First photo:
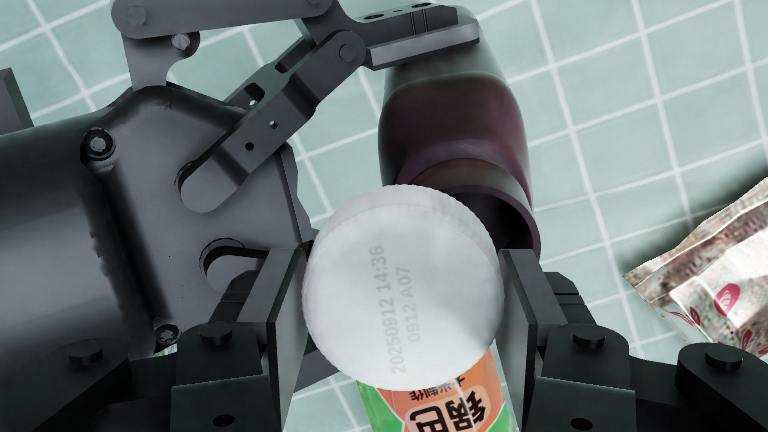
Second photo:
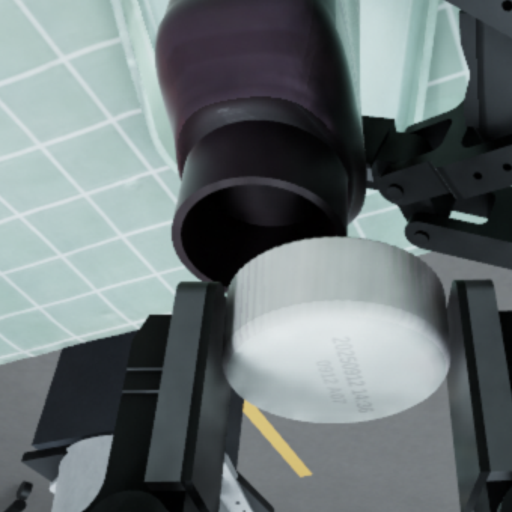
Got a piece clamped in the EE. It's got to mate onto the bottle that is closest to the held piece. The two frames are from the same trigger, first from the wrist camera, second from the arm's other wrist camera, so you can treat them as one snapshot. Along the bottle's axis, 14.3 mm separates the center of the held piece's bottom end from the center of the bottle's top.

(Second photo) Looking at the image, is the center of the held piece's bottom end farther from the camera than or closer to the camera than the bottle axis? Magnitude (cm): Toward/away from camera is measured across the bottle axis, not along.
0.04 cm farther

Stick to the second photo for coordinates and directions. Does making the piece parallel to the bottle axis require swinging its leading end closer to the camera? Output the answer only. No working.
no

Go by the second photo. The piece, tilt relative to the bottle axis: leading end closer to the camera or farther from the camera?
closer

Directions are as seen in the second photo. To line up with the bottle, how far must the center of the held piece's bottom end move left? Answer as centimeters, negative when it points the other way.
1.55

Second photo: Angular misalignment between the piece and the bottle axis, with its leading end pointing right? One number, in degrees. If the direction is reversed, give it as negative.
-1
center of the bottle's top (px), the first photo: (467, 252)
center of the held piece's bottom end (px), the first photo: (403, 274)
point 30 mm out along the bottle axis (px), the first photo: (480, 322)
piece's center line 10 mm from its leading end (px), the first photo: (402, 294)
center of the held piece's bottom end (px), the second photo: (337, 304)
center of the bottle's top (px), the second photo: (261, 245)
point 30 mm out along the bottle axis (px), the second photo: (247, 367)
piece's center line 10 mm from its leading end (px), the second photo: (338, 349)
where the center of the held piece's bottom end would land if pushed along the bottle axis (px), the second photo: (338, 251)
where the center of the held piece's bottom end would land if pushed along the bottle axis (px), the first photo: (402, 244)
